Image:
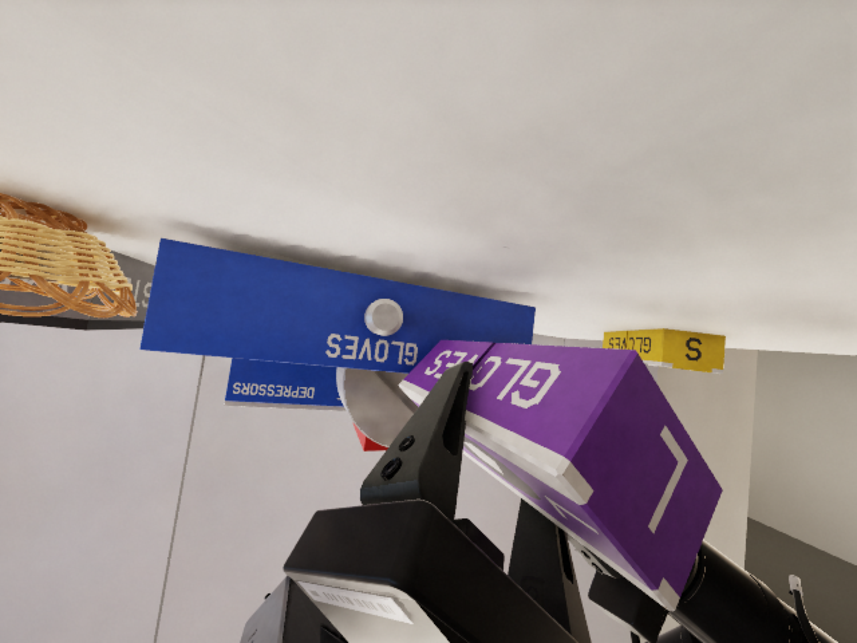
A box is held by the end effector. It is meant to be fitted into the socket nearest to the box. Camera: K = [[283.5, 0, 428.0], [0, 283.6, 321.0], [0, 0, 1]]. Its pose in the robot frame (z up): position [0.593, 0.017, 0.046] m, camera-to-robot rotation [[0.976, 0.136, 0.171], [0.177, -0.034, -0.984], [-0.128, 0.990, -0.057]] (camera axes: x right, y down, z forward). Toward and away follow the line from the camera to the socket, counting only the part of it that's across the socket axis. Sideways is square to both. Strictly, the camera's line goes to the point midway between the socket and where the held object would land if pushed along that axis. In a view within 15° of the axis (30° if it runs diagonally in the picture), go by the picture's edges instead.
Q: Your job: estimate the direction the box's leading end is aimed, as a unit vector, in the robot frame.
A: [-0.23, -0.97, 0.03]
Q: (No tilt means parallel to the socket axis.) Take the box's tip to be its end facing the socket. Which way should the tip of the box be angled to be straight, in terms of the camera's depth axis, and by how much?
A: Toward the camera, 3°
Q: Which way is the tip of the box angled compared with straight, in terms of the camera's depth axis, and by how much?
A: Away from the camera, 3°
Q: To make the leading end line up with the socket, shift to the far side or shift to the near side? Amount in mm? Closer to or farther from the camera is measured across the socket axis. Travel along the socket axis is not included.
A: Near side, 1 mm
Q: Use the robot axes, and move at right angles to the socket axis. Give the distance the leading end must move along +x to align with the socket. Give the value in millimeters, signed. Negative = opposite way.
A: -1
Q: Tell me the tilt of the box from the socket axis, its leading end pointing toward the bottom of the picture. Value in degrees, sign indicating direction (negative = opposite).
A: 1
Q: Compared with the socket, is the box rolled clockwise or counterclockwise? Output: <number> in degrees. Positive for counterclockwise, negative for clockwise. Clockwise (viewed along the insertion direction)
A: 0
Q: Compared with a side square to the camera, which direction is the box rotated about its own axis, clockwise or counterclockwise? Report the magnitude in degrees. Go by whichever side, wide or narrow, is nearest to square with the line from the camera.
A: Clockwise, 22 degrees
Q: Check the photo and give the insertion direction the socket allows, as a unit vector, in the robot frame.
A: [-0.27, -0.96, 0.00]
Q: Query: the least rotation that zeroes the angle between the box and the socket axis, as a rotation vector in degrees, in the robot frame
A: [2, -1, -2]
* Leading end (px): (450, 395)
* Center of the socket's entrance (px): (415, 378)
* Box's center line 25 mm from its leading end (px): (469, 403)
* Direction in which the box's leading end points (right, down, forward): [-0.40, 0.04, 0.92]
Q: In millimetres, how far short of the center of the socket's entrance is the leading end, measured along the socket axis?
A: Hard to tell at this size: about 47 to 74 mm. A closer look would settle it.
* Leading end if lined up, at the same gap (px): (449, 394)
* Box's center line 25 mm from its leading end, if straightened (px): (470, 404)
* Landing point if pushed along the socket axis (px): (416, 378)
